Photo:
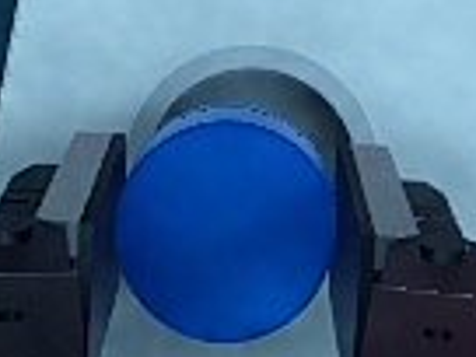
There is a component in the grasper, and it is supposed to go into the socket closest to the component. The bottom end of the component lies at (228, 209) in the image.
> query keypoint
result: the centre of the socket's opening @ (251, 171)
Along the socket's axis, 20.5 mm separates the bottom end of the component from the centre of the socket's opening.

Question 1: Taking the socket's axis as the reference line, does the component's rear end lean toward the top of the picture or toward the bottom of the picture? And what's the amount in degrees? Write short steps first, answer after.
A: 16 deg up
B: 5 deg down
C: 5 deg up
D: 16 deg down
Leading end at (228, 209)
10 mm back along its center line: (227, 223)
If it were straight, that would be at (226, 229)
The difference has a component of 6.6 px toward the top of the picture
At about 7.33 px/mm, that's 6.6 / 7.33 = 0.9 mm
Its rear end leans asin(0.9 / 10) = 5° that way, so its leading end points toward the bottom of the picture
Answer: C
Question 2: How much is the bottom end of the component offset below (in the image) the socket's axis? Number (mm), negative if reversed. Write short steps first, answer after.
Leading end at (228, 209), socket at (251, 171)
Gap along the axis ≈ 20.5 mm
Pushed straight in, it lands at (232, 172)
Its miss has a component of 0.6 px toward the bottom of the picture
Scale that way ≈ 6.29 px/mm
Offset = 0.6 / 6.29 = 0.1 mm
Answer: 0.1
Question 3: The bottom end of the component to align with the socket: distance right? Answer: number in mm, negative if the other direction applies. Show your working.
Leading end at (228, 209), socket at (251, 171)
Gap along the axis ≈ 20.5 mm
Pushed straight in, it lands at (232, 172)
Its miss has a component of 19.5 px left
Scale that way ≈ 6.39 px/mm
Offset = 19.5 / 6.39 = 3.1 mm
Answer: 3.1
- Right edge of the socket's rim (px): (356, 171)
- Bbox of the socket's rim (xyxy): [147, 67, 356, 274]
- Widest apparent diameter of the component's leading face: 213 px
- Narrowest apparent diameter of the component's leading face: 209 px
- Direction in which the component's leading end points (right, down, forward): [-0.04, 0.02, 1.00]
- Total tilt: 5 deg
